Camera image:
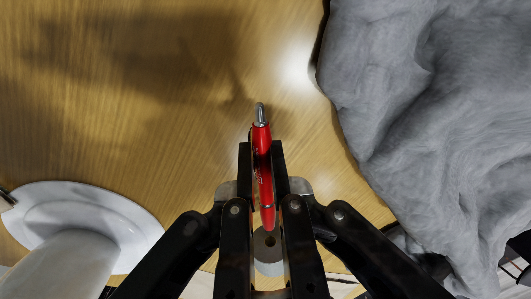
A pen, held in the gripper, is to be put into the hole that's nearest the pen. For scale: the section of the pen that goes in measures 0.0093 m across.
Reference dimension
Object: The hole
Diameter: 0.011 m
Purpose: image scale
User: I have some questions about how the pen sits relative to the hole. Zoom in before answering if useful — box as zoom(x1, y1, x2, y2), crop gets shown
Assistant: zoom(230, 180, 330, 280)
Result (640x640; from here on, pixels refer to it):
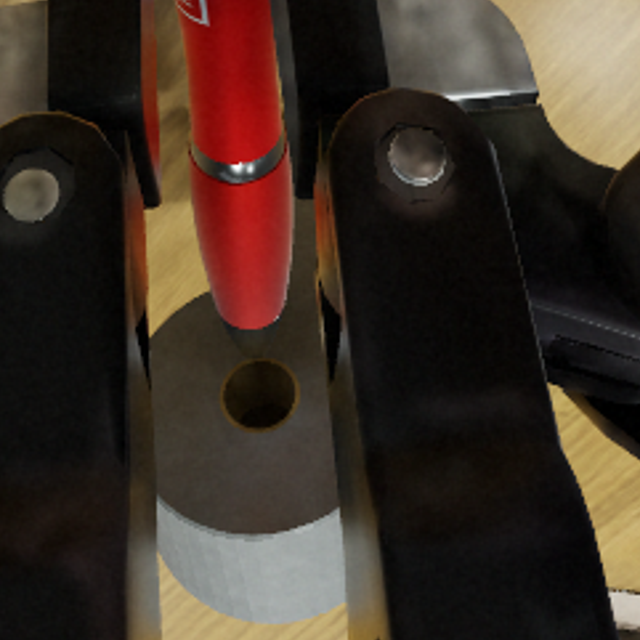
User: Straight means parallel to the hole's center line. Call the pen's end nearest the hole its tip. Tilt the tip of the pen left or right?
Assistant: Right
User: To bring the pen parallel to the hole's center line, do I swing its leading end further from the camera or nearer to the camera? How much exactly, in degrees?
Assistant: 8° nearer
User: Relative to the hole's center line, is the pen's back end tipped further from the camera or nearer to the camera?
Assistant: Nearer
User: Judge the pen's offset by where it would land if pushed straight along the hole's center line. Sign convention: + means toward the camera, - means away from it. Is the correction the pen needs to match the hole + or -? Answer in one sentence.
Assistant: The correction is +.
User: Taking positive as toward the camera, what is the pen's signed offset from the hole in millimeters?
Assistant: -4.7 mm
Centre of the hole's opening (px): (259, 394)
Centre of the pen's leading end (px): (254, 347)
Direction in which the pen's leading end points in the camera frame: [0.05, 0.78, 0.62]
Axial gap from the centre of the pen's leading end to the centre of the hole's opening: 4.6 mm
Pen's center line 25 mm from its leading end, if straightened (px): (234, 237)
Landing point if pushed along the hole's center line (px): (257, 365)
